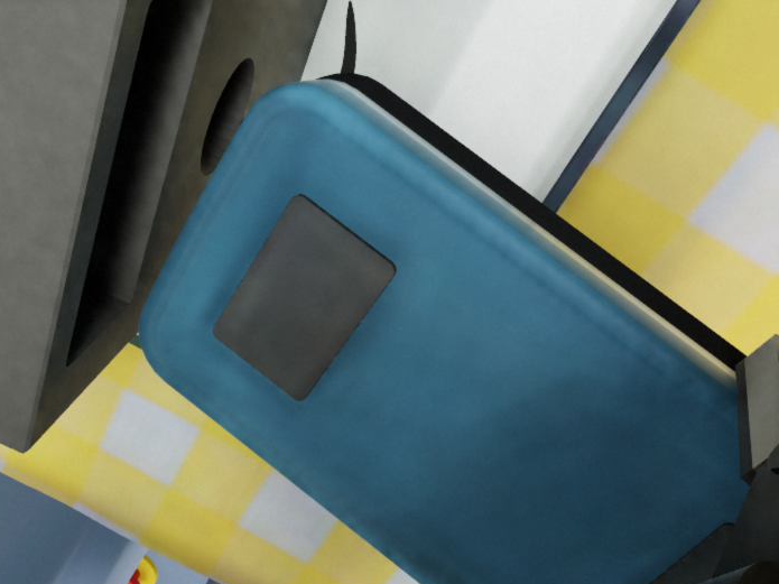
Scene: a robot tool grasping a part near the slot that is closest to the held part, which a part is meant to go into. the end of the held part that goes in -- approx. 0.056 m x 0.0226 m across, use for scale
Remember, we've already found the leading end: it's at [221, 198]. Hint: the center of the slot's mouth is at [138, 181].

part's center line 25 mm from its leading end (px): [345, 294]
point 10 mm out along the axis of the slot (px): [201, 209]
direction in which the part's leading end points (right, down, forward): [-0.79, -0.61, 0.07]
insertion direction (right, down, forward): [-0.92, -0.40, 0.01]
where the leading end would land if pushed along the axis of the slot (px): [167, 174]
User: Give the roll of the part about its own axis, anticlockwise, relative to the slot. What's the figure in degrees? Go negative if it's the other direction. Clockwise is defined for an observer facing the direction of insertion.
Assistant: -1
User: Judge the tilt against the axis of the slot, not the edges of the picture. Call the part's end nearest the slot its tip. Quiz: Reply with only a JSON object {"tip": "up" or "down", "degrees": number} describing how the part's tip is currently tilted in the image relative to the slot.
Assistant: {"tip": "up", "degrees": 14}
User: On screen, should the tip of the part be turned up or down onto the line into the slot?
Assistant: down
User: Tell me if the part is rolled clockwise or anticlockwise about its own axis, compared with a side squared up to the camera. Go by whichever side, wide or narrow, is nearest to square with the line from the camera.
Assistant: anticlockwise
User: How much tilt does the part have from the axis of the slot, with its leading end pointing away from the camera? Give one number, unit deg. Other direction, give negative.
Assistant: +4
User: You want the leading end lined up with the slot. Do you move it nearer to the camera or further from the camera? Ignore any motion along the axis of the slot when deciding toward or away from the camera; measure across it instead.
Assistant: nearer
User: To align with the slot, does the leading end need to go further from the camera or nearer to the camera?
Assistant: nearer
